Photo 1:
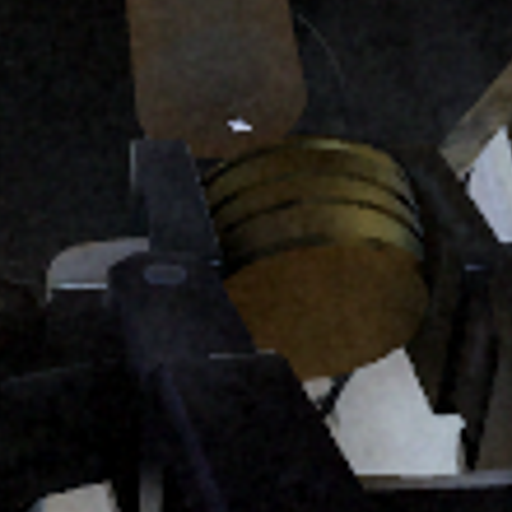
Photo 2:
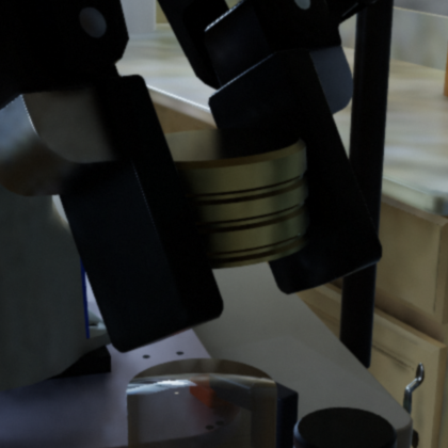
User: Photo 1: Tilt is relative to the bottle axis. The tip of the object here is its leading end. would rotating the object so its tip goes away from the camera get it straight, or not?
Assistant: no
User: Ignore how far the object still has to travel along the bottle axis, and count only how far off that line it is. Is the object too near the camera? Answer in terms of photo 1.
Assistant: Yes
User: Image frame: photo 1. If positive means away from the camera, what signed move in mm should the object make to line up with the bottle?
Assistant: +2.7 mm
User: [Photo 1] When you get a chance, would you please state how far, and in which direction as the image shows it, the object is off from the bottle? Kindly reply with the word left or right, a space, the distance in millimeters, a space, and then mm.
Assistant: right 8.0 mm
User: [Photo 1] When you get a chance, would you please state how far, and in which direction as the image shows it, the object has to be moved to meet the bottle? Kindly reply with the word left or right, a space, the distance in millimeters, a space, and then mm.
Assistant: left 8.0 mm
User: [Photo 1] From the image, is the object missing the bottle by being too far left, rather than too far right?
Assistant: No
